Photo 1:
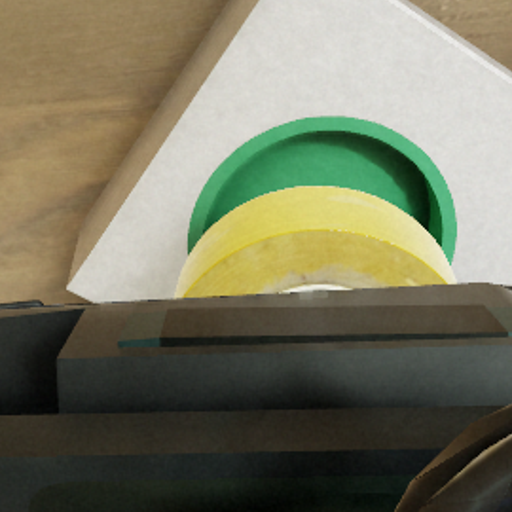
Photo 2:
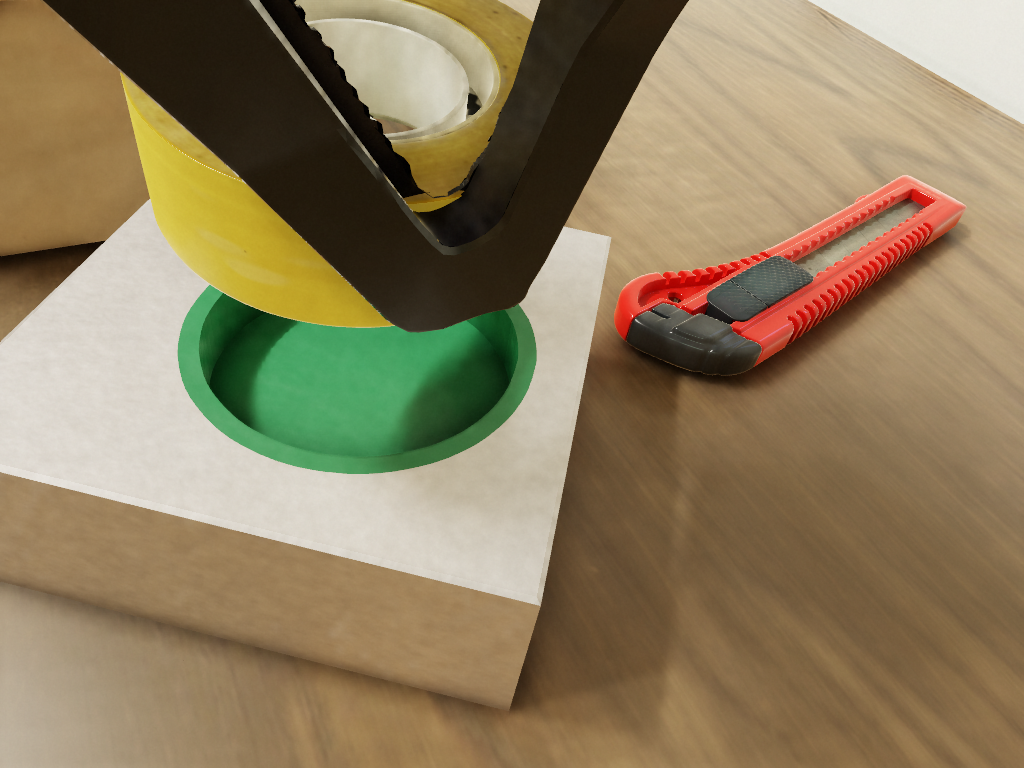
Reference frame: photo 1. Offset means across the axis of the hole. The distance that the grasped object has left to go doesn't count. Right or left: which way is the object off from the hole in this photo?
It's off to the left.
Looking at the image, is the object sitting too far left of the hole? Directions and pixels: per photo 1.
Yes
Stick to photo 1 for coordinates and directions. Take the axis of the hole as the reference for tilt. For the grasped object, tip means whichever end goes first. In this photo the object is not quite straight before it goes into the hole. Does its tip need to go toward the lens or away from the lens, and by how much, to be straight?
Toward the lens, 3°
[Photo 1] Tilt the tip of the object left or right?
Left
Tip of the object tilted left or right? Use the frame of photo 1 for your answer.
Right
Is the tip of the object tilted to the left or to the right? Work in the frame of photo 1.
The tip is tilted to the right.
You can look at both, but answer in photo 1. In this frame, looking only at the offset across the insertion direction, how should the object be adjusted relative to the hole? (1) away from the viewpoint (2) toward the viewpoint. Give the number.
1
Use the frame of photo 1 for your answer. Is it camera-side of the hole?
Yes.
